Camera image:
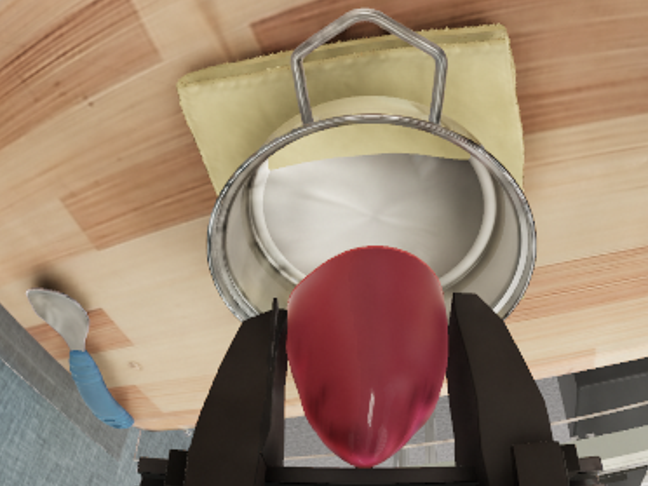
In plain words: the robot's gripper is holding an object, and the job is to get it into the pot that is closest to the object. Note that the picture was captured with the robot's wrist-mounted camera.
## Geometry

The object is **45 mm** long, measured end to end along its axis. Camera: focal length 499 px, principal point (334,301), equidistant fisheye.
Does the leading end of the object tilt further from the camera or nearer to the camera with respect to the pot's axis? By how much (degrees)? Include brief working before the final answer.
If it were straight, the object would be seen about 46° from end-on
It's seen about 53° from end-on
Its tail end leans 53 - 46 = 7° further from the camera, so its leading end points nearer to the camera
Final answer: 7° nearer

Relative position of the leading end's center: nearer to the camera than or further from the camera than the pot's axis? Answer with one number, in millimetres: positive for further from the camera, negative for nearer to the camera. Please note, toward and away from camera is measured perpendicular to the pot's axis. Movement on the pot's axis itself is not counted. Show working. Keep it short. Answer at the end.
Leading end at (368,302), pot at (369,271)
Gap along the axis ≈ 20.6 mm
Pushed straight in, it lands at (370,251)
Its miss has a component of 19.4 px nearer to the camera
Scale that way ≈ 2.57 px/mm
Offset = 19.4 / 2.57 = 7.5 mm
Final answer: -7.5

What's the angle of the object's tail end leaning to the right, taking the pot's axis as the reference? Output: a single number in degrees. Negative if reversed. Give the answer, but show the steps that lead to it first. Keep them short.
Leading end at (368,302)
30 mm back along its center line: (371,409)
If it were straight, that would be at (363,400)
The difference has a component of 8.1 px to the right
At about 4.49 px/mm, that's 8.1 / 4.49 = 1.8 mm
Its tail end leans asin(1.8 / 30) = 3° that way, so its leading end points to the left
Final answer: 3

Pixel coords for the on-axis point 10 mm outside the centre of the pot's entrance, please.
(368,294)

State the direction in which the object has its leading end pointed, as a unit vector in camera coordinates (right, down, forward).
[0.01, -0.80, 0.60]

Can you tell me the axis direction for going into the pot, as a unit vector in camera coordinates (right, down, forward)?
[0.08, -0.71, 0.70]

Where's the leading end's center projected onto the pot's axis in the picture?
(367,322)
